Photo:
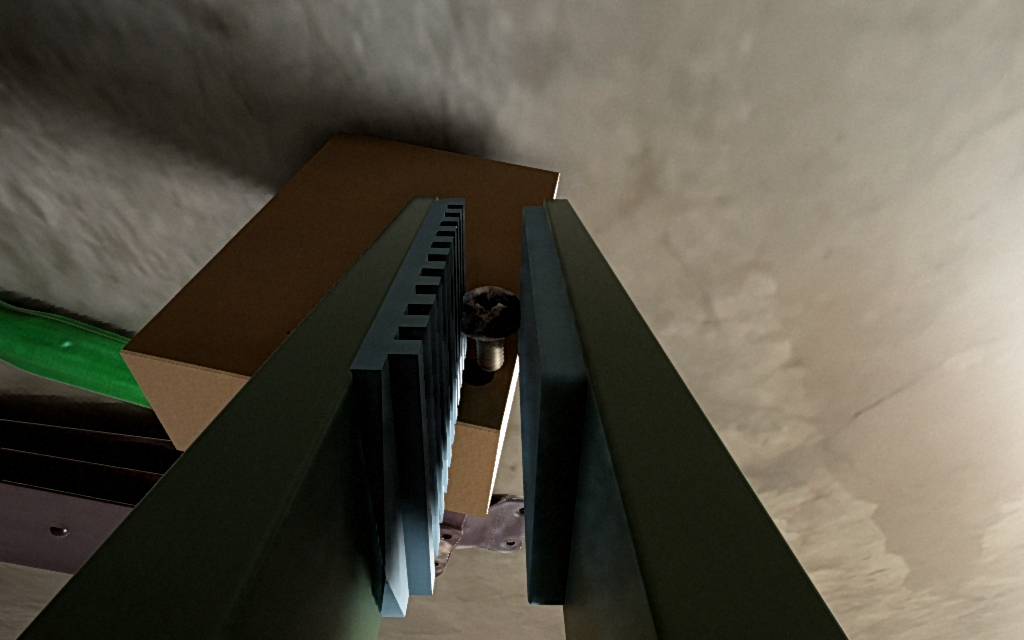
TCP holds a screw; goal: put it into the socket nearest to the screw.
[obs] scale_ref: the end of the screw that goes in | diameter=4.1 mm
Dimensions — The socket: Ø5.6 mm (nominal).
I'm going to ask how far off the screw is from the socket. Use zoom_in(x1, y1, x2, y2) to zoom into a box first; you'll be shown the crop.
zoom_in(410, 250, 560, 400)
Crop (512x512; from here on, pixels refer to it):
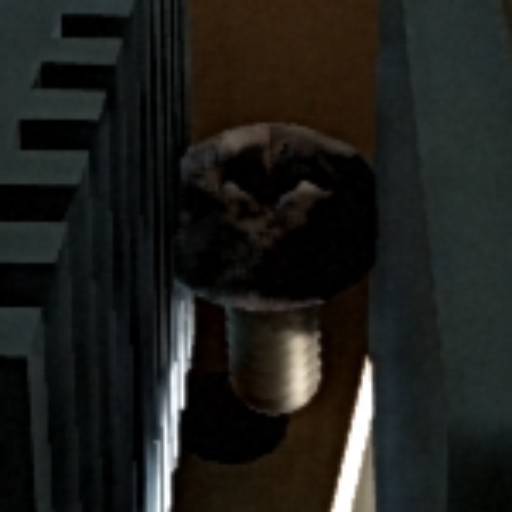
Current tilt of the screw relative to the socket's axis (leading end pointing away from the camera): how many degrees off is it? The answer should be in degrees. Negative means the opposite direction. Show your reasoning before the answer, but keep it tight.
Leading end at [275, 383]
10 mm back along its center line: [269, 232]
If it were straight, that would be at [294, 229]
The difference has a component of 4.9 px toward the camera
At about 16.08 px/mm, that's 4.9 / 16.08 = 0.3 mm
Its rear end leans asin(0.3 / 10) = 2° that way, so its leading end points away from the camera
So: 2
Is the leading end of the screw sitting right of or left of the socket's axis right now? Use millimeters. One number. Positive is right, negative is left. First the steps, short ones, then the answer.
Leading end at [275, 383], socket at [228, 416]
Gap along the axis ≈ 1.8 mm
Pushed straight in, it lands at [272, 408]
Its miss has a component of 42.2 px right
Scale that way ≈ 21.22 px/mm
Offset = 42.2 / 21.22 = 2.0 mm
So: 2.0
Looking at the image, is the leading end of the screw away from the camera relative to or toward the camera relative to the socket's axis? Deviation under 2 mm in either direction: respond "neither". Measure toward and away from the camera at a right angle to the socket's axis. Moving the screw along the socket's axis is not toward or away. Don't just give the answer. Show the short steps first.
Leading end at [275, 383], socket at [228, 416]
Gap along the axis ≈ 1.8 mm
Pushed straight in, it lands at [272, 408]
Its miss has a component of 13.2 px away from the camera
Scale that way ≈ 16.16 px/mm
Offset = 13.2 / 16.16 = 0.8 mm
So: neither
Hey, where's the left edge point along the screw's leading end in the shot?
[230, 381]
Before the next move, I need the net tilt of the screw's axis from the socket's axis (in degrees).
6 degrees
